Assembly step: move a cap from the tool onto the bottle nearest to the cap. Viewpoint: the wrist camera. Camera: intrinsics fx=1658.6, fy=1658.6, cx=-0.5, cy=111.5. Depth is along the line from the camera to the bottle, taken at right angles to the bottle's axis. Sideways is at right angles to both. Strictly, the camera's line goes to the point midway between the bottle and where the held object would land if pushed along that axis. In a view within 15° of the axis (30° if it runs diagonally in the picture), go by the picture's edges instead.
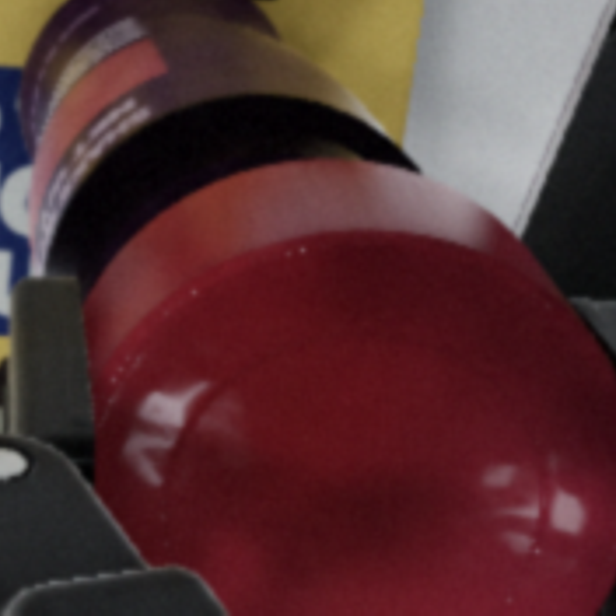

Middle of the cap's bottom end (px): (316, 400)
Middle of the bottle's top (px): (268, 333)
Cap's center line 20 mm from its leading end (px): (352, 504)
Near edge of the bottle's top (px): (188, 172)
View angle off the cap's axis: 27°
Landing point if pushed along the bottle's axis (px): (268, 305)
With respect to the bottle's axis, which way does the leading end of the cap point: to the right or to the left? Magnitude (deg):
Right, 3°
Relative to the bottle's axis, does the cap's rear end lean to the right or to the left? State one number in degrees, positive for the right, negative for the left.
-3
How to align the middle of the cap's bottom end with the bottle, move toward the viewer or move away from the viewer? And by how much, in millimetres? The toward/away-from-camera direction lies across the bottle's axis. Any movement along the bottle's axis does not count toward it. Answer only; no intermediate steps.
Away, 3.1 mm
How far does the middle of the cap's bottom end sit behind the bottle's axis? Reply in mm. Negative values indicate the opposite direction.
-3.1
